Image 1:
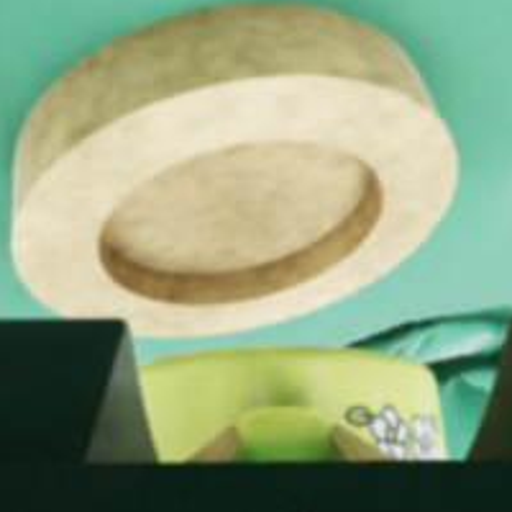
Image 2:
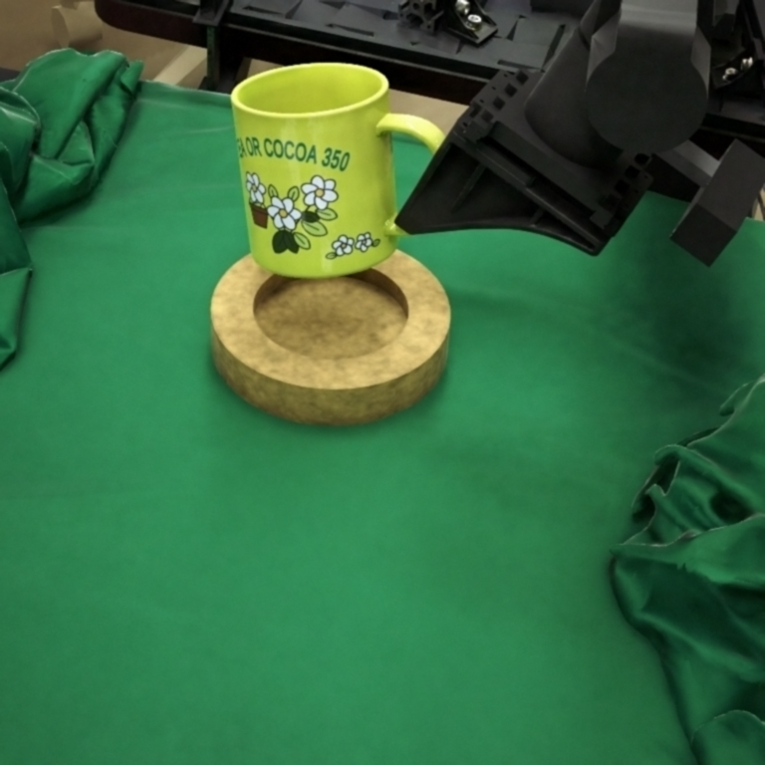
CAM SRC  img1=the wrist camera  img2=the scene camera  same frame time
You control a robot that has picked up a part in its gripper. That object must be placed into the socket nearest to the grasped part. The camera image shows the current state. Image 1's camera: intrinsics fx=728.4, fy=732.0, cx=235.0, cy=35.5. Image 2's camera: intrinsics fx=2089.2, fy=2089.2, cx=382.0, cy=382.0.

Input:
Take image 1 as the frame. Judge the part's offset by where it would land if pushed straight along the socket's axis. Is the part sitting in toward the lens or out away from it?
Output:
out
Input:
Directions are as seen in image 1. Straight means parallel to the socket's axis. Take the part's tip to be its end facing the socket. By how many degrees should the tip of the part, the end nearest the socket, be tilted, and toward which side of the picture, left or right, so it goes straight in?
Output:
12° to the left
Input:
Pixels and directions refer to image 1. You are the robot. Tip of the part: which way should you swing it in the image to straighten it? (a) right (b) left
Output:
b
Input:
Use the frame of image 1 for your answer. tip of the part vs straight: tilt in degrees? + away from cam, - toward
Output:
-11°
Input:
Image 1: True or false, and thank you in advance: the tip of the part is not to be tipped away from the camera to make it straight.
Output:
False
